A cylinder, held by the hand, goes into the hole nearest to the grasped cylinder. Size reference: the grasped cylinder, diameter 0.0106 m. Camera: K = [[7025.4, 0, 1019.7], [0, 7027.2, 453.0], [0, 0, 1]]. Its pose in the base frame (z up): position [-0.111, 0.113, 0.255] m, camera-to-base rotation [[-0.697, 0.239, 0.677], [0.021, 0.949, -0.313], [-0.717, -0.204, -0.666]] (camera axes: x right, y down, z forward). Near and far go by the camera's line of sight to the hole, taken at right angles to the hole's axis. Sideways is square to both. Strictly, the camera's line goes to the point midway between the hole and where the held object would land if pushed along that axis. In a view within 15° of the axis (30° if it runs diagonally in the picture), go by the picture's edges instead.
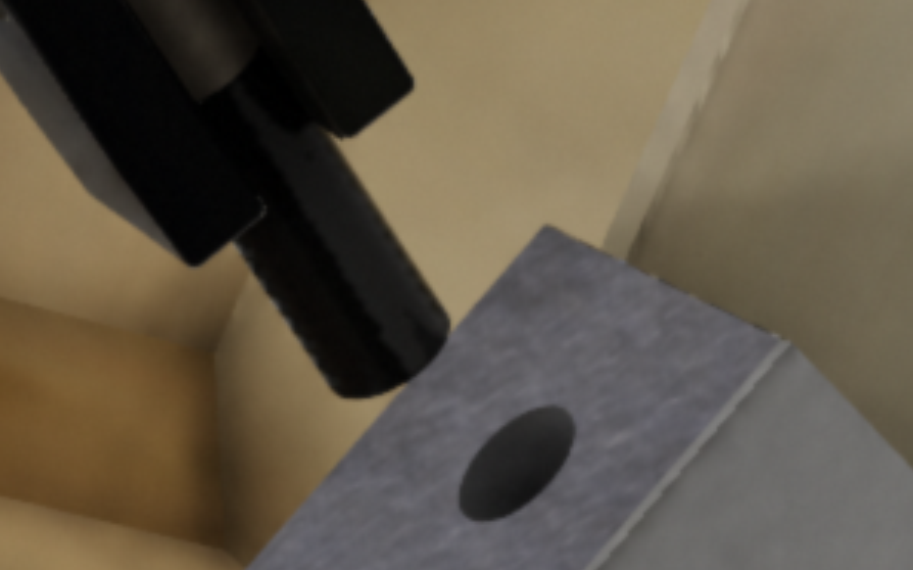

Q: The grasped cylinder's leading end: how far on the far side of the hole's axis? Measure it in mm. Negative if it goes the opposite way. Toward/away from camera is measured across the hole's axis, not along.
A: 3.2
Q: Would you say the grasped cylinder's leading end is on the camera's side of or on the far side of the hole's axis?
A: far side
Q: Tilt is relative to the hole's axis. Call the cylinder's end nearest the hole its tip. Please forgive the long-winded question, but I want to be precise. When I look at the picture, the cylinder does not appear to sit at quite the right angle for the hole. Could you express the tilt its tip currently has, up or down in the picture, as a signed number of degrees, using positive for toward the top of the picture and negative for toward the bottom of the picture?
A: -10.2°
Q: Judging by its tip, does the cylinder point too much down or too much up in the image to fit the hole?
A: down
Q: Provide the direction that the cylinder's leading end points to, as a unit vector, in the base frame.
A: [0.24, 0.52, -0.82]
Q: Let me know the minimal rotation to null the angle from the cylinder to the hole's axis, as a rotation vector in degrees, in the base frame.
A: [-7, 7, 2]
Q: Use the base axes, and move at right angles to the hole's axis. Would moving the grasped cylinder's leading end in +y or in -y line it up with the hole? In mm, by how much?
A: 1.4 mm +y
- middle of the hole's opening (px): (516, 463)
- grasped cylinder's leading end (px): (390, 353)
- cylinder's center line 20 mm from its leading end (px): (261, 158)
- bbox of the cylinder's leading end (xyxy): [329, 305, 452, 401]
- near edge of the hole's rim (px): (543, 490)
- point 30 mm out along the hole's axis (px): (269, 218)
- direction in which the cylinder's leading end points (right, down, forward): [0.43, 0.72, 0.55]
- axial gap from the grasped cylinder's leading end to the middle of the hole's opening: 12.8 mm
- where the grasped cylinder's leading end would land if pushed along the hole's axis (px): (494, 456)
